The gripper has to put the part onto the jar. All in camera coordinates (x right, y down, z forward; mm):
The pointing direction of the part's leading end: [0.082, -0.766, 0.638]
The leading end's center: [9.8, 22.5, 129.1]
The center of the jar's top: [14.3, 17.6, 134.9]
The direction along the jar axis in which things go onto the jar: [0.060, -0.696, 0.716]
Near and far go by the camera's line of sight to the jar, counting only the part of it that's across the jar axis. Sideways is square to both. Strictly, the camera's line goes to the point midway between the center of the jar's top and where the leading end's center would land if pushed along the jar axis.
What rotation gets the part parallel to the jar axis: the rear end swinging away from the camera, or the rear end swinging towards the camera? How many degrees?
towards, 6 degrees
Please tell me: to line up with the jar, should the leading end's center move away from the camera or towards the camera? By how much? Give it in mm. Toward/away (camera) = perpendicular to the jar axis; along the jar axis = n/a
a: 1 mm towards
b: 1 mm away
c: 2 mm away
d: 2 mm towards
b
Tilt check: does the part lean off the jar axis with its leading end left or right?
right
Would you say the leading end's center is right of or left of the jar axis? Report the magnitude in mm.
left, 4 mm
